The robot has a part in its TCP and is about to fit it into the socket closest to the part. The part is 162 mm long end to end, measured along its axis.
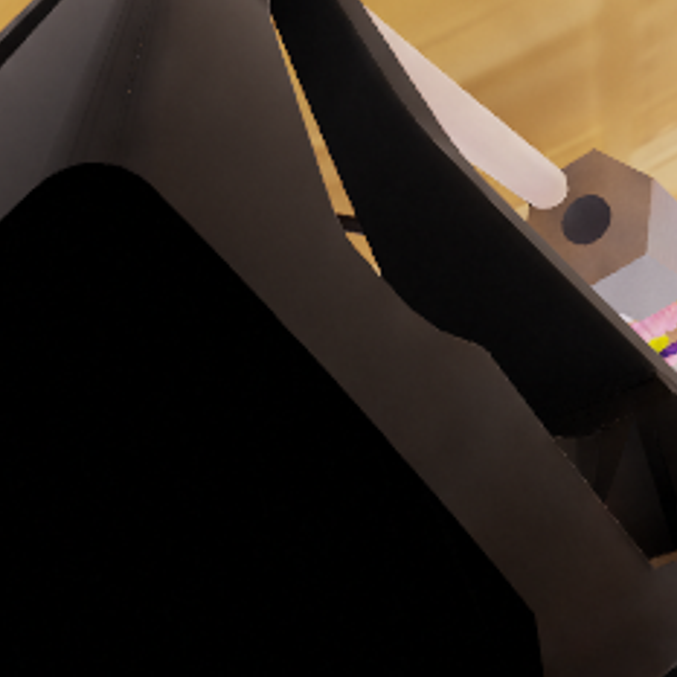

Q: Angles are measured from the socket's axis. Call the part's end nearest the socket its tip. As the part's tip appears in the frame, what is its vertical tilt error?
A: Tip tilted down

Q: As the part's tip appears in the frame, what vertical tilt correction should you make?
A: Tip tilted up

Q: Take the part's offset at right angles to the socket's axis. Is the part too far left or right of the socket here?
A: left

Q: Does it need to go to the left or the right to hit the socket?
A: right

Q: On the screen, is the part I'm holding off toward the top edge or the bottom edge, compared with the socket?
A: top

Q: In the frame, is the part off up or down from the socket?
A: up
